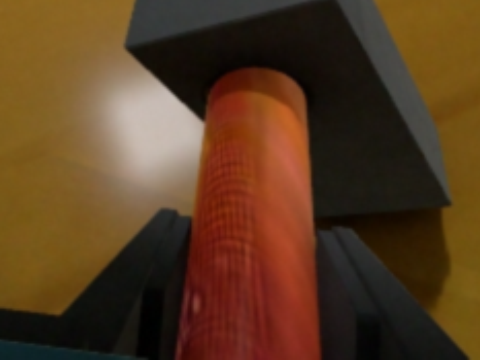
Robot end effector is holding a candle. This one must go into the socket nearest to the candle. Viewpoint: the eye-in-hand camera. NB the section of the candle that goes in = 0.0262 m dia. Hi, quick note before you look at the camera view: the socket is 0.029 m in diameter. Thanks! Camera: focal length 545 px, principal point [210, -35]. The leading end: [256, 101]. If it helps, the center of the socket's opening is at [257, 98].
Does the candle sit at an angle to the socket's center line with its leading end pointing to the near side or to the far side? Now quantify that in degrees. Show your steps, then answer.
If it were straight, the candle would be seen about 61° from end-on
It's seen about 48° from end-on
Its rear end leans 61 - 48 = 13° to the near side, so its leading end points to the far side
=> far side, 13 degrees
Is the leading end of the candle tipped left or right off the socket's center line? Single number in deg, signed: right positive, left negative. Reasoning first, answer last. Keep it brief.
Leading end at [256, 101]
50 mm back along its center line: [252, 301]
If it were straight, that would be at [247, 320]
The difference has a component of 3.5 px right
At about 5.07 px/mm, that's 3.5 / 5.07 = 0.7 mm
Its rear end leans asin(0.7 / 50) = 1° that way, so its leading end points left
=> -1
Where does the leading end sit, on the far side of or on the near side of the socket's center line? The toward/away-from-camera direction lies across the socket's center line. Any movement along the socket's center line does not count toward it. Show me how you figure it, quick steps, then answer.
Leading end at [256, 101], socket at [257, 98]
Gap along the axis ≈ 3.4 mm
Pushed straight in, it lands at [257, 90]
Its miss has a component of 8.0 px to the near side
Scale that way ≈ 1.86 px/mm
Offset = 8.0 / 1.86 = 4.3 mm
=> near side
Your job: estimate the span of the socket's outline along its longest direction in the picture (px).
105 px
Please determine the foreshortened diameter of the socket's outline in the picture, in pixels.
53 px
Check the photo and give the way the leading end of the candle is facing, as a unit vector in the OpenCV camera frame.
[0.09, -0.56, 0.82]
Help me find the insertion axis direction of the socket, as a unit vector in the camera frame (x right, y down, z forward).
[0.09, -0.73, 0.68]
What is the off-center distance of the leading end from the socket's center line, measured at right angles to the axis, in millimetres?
4.3 mm
